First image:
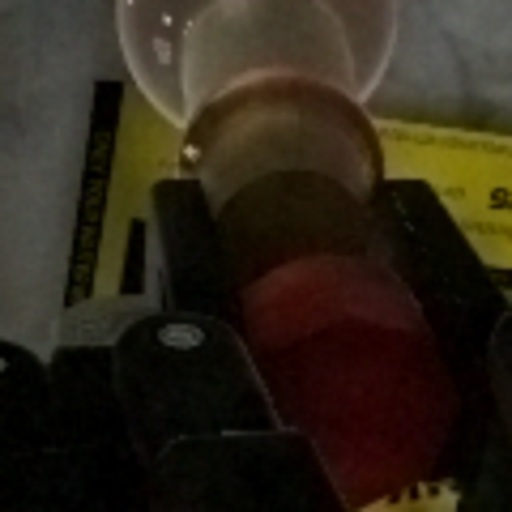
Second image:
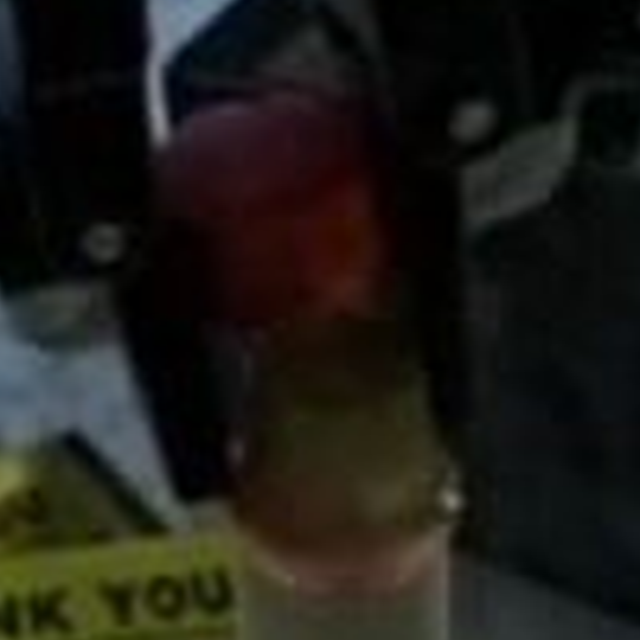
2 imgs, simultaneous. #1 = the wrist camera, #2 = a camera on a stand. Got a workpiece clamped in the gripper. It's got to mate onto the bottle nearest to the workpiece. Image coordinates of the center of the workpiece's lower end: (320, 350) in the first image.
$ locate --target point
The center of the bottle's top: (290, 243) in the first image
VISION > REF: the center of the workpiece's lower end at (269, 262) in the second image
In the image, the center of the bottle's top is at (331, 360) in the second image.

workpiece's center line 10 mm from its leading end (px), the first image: (338, 397)
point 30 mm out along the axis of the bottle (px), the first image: (308, 389)
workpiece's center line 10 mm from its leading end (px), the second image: (255, 193)
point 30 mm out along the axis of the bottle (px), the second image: (324, 129)
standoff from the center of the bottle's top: 8.9 mm
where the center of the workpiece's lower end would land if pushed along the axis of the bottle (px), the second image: (273, 325)
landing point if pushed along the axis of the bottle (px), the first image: (314, 309)
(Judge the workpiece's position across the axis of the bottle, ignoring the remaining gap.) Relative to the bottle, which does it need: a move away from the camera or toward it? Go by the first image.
toward
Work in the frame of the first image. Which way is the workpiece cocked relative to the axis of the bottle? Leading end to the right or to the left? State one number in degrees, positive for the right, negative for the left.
-7
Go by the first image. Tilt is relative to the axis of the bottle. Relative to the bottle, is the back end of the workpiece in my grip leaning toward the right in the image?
Yes
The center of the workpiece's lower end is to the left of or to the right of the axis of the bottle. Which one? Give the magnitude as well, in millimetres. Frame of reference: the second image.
6.1 mm left
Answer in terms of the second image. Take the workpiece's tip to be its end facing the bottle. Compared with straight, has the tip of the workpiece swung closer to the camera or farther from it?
farther
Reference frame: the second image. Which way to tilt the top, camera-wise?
Away from the camera.
